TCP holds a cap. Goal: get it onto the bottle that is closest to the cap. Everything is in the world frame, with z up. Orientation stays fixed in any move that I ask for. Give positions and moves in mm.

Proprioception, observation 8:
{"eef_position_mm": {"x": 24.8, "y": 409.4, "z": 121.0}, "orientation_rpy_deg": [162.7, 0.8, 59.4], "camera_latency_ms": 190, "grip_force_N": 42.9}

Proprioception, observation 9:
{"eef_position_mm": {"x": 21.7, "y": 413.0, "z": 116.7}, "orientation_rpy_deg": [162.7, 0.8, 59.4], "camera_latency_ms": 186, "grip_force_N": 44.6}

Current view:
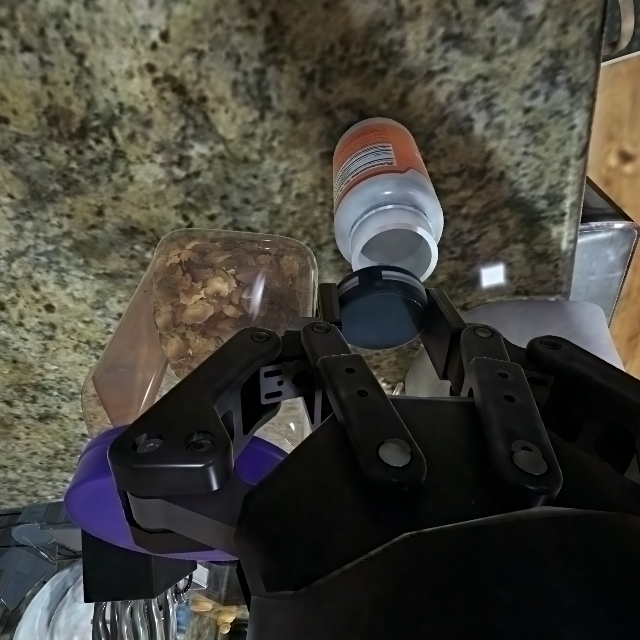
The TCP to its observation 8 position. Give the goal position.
{"x": 24.8, "y": 409.4, "z": 121.0}
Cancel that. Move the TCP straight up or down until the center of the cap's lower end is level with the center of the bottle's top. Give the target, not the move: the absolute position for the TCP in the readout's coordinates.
{"x": 21.7, "y": 413.0, "z": 104.8}
